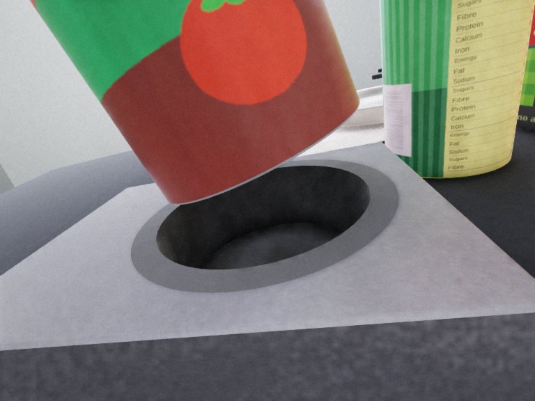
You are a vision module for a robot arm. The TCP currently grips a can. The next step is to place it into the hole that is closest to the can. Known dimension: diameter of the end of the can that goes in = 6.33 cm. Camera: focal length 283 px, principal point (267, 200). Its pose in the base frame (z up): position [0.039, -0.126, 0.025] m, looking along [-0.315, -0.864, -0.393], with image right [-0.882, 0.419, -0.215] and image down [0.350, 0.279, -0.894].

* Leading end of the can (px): (259, 147)
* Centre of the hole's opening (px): (260, 202)
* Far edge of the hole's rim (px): (254, 172)
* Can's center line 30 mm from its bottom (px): (209, 50)
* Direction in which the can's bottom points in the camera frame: [0.45, 0.83, 0.34]
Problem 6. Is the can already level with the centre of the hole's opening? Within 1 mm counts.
No
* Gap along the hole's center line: 16.6 mm
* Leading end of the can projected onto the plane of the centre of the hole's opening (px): (270, 195)
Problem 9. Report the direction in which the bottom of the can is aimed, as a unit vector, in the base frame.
[-0.21, 0.12, -0.97]
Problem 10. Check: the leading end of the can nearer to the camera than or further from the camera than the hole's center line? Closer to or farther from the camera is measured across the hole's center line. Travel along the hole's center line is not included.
Further
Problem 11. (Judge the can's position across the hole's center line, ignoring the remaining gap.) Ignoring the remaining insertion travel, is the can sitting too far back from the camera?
Yes.
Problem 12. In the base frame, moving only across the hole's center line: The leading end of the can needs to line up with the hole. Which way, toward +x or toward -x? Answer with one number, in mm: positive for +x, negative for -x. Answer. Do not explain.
4.7
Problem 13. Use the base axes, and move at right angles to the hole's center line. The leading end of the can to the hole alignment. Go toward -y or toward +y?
+y
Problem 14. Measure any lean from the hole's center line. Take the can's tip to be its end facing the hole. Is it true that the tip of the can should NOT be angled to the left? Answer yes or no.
no
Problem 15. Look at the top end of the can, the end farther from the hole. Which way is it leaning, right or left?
Left
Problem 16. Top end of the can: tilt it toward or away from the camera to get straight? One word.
toward
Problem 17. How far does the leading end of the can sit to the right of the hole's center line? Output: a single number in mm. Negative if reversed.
3.7
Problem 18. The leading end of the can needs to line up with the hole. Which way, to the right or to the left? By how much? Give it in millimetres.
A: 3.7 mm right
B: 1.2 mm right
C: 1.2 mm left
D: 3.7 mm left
D
